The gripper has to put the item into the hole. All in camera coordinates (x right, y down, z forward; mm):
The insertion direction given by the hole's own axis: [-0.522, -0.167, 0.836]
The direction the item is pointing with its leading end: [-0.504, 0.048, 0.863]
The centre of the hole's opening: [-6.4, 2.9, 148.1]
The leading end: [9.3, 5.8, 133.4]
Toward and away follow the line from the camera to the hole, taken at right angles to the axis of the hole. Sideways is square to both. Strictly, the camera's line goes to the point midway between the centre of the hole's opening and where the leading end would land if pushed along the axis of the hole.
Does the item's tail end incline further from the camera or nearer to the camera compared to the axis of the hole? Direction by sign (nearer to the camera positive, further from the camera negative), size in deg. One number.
5
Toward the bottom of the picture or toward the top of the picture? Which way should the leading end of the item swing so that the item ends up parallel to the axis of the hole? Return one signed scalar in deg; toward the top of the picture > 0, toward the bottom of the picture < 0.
11
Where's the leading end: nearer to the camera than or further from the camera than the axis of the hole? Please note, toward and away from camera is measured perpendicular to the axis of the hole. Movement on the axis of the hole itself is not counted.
Further
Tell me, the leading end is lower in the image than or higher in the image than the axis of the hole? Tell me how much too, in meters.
Higher, 0.0023 m
